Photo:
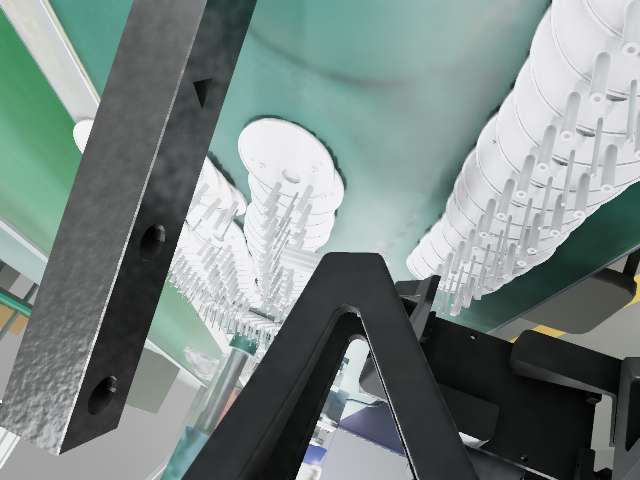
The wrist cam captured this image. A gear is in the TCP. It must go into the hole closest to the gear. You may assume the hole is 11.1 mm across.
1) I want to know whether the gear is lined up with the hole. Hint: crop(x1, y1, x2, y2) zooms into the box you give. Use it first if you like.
crop(120, 110, 360, 350)
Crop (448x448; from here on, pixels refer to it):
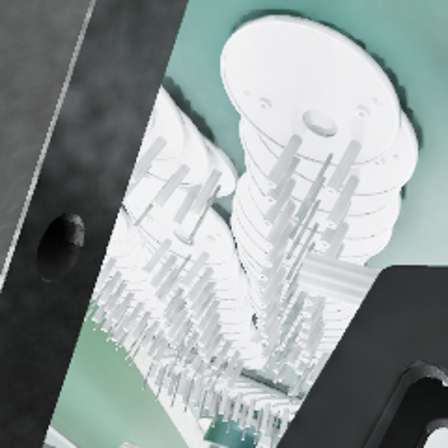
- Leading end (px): (306, 270)
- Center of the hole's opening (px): (61, 247)
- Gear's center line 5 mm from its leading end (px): (337, 279)
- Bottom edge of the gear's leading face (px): (300, 290)
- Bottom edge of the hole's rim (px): (47, 282)
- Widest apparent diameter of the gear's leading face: 40 px
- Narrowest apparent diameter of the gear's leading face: 12 px
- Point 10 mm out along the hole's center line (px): (117, 267)
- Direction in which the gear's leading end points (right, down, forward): [-0.94, -0.24, 0.25]
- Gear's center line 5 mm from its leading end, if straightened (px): (336, 281)
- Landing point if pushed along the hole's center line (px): (103, 201)
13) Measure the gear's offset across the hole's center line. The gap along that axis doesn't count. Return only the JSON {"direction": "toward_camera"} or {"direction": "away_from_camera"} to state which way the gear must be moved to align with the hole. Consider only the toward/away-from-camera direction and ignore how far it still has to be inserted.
{"direction": "toward_camera"}
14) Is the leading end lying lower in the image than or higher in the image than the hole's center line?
Higher
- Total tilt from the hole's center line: 3°
